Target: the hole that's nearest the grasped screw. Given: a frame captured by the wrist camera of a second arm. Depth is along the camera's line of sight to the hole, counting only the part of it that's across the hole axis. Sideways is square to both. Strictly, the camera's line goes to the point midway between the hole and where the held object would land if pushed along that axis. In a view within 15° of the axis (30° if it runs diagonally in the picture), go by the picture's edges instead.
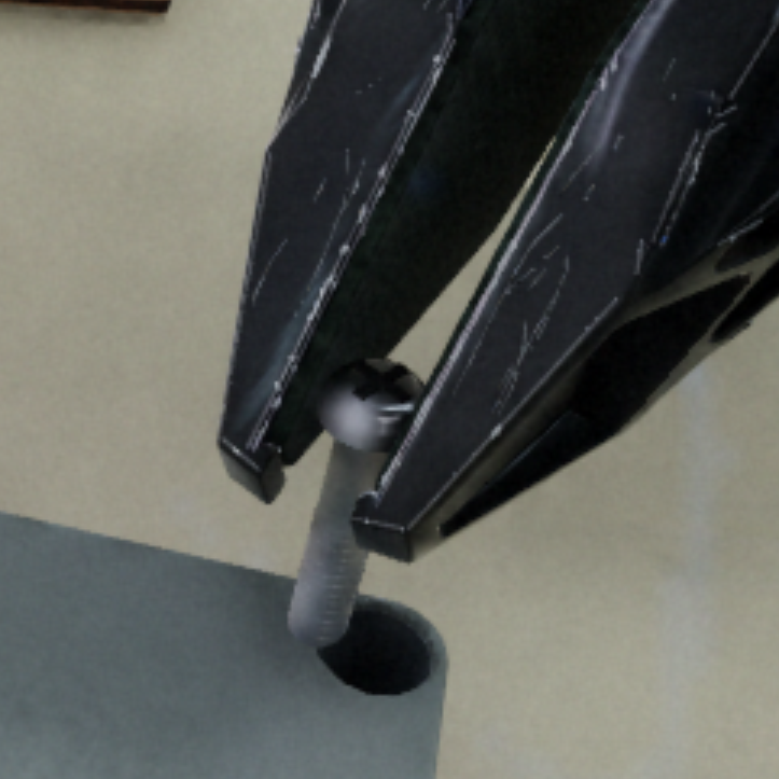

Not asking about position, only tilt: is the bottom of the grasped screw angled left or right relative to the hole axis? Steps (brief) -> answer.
Bottom at (315, 630)
20 mm back along its center line: (369, 426)
If it were straight, that would be at (386, 436)
The difference has a component of 18.9 px left
At about 15.85 px/mm, that's 18.9 / 15.85 = 1.2 mm
Its top leans asin(1.2 / 20) = 3° that way, so its bottom points right
Final answer: Right

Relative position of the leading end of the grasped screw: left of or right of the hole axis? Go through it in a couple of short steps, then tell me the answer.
Bottom at (315, 630), hole at (376, 647)
Gap along the axis ≈ 2.4 mm
Pushed straight in, it lands at (307, 651)
Its miss has a component of 62.9 px left
Scale that way ≈ 14.33 px/mm
Offset = 62.9 / 14.33 = 4.4 mm
Final answer: Left

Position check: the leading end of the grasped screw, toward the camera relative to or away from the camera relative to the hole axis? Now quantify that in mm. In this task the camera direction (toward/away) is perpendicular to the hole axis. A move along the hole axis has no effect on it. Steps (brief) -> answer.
Bottom at (315, 630), hole at (376, 647)
Gap along the axis ≈ 2.4 mm
Pushed straight in, it lands at (307, 651)
Its miss has a component of 26.6 px toward the camera
Scale that way ≈ 10.5 px/mm
Offset = 26.6 / 10.5 = 2.5 mm
Final answer: Toward, 2.5 mm
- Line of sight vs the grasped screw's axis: 43°
